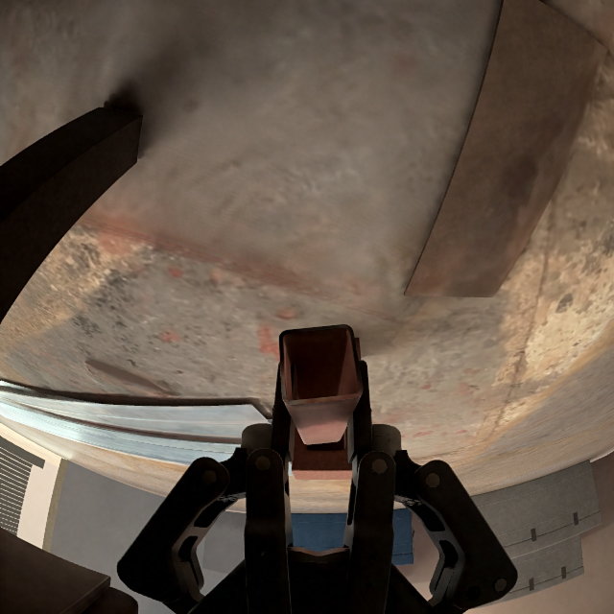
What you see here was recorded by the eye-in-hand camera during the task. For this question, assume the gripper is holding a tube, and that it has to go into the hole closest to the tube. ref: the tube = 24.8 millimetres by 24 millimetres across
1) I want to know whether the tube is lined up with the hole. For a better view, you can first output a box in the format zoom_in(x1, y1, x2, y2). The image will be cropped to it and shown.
zoom_in(240, 300, 420, 480)
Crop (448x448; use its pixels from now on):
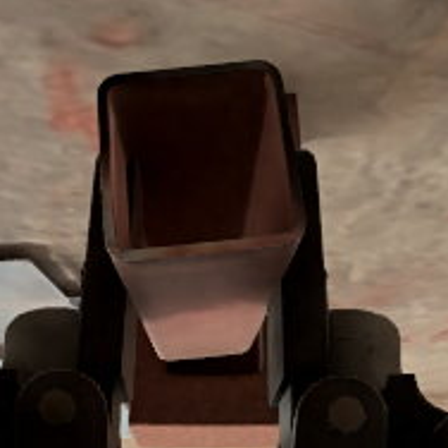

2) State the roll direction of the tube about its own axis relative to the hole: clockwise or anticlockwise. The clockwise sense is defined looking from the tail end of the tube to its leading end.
Anticlockwise

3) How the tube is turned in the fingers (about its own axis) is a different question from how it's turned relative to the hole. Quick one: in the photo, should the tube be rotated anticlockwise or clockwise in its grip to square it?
It should be rotated clockwise in its grip.

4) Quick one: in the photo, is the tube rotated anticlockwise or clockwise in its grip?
It's rotated anticlockwise in its grip.

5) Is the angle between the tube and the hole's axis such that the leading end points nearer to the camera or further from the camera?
Further

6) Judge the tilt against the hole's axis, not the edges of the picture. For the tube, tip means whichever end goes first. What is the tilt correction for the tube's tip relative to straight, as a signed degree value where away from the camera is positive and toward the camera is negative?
-10°

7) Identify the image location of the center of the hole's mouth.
(212, 326)

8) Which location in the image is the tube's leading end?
(200, 309)

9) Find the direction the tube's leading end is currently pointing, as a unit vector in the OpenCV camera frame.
[0.04, 0.53, 0.85]

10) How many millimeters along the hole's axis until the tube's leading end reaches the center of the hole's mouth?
14 mm

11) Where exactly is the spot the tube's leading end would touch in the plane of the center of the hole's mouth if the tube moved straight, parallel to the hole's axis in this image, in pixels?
(201, 327)
